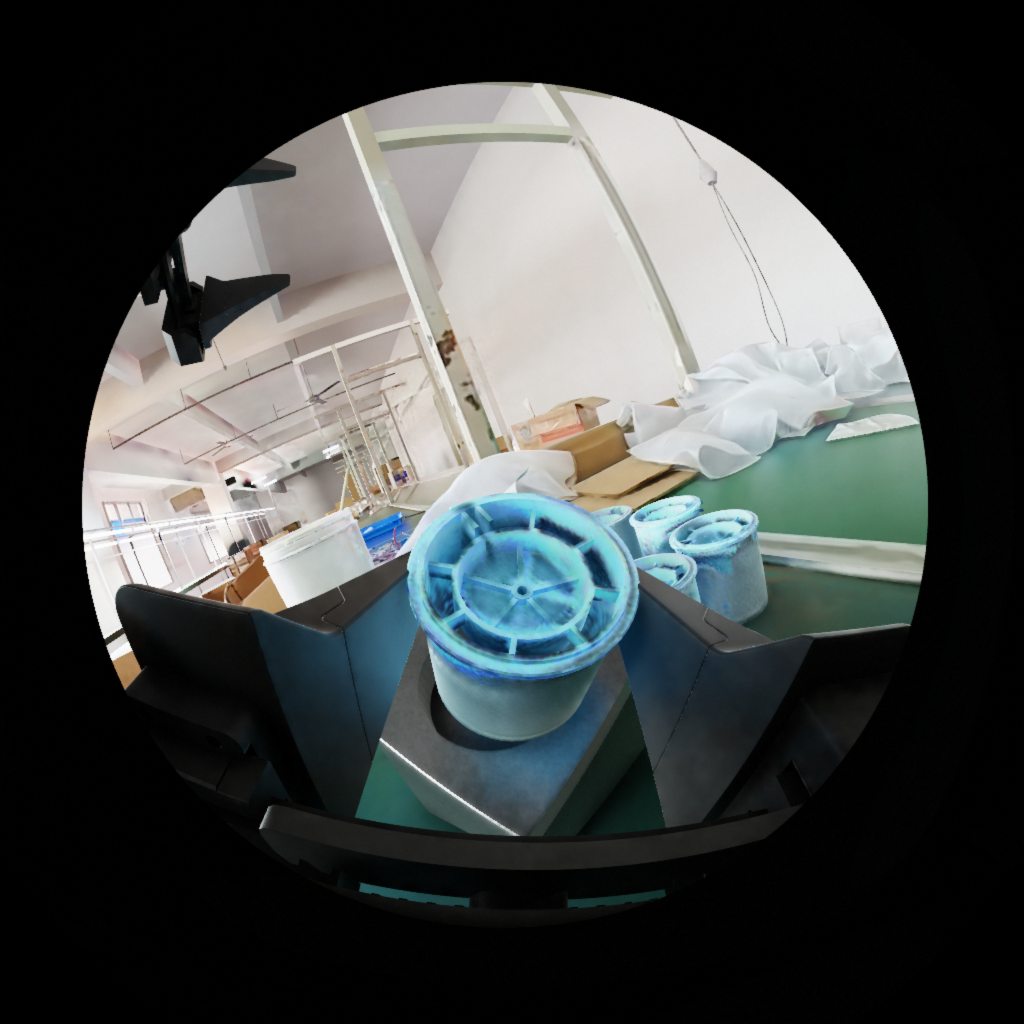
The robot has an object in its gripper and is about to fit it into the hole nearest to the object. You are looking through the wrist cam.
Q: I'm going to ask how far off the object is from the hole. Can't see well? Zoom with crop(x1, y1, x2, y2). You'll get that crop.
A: crop(370, 510, 690, 830)
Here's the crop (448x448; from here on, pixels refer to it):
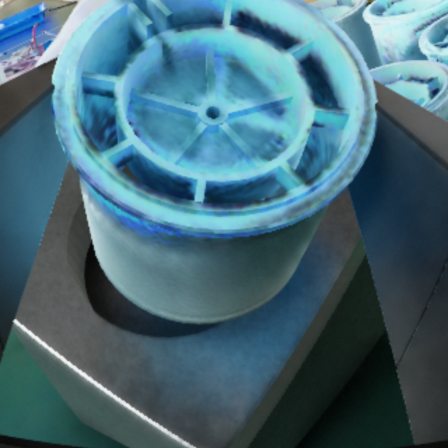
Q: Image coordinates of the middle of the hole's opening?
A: x=170, y=236
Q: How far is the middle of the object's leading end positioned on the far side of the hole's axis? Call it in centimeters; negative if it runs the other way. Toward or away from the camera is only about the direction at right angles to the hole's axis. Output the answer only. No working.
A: -0.2
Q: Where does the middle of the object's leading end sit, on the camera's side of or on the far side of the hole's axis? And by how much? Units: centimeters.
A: camera's side, 0.2 cm
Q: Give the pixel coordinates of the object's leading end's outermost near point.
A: x=230, y=321
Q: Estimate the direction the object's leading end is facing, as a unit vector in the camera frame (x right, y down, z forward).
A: [-0.06, 0.74, 0.67]
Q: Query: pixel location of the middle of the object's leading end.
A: x=198, y=224
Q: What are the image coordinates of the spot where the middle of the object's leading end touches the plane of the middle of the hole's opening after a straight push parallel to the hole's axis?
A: x=201, y=235
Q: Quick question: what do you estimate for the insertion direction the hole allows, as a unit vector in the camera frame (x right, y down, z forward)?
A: [0.12, 0.76, 0.64]
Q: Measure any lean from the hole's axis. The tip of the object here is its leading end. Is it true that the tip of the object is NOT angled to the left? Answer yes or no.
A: no
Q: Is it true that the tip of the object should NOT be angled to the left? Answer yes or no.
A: yes
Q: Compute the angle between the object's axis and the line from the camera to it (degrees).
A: 26°
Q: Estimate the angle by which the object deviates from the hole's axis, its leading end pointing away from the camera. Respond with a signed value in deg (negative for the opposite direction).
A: +5
